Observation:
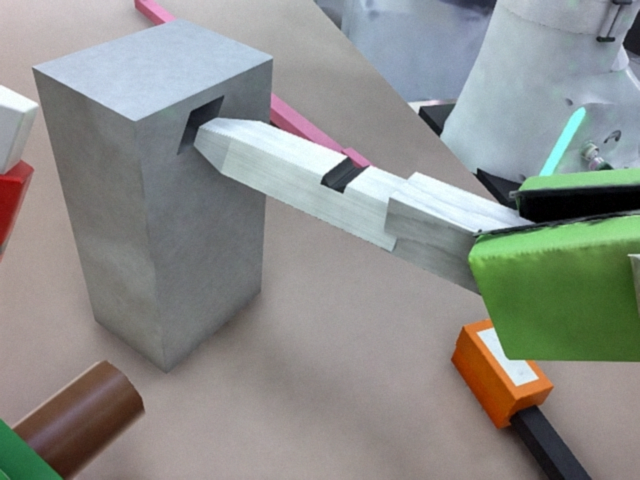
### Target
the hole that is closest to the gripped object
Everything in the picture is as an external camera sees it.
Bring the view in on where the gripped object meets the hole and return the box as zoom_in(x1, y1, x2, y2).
zoom_in(160, 30, 410, 280)
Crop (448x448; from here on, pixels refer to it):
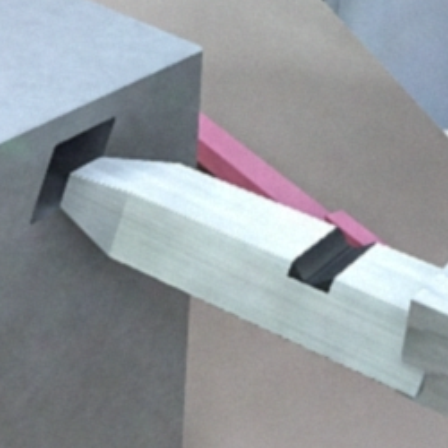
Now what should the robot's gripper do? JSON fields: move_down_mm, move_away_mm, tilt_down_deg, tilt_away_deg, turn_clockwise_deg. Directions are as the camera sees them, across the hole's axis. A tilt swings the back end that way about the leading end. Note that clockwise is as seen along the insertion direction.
{"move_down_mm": -1.0, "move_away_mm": -1.1, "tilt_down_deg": 3, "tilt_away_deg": 1, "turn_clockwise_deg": 0}
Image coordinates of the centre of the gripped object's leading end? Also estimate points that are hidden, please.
[79, 181]
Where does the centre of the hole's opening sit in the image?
[73, 169]
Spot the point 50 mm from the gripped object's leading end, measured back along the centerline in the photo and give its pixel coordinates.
[385, 312]
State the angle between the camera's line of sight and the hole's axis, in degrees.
52°
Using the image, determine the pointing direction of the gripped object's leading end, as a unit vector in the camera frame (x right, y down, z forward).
[-0.83, -0.40, 0.40]
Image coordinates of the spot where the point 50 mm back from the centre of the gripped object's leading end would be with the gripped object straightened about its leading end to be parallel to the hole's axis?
[379, 333]
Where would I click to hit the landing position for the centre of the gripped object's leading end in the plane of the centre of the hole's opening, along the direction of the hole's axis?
[74, 178]
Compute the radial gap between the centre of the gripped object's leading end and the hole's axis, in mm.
1.5 mm
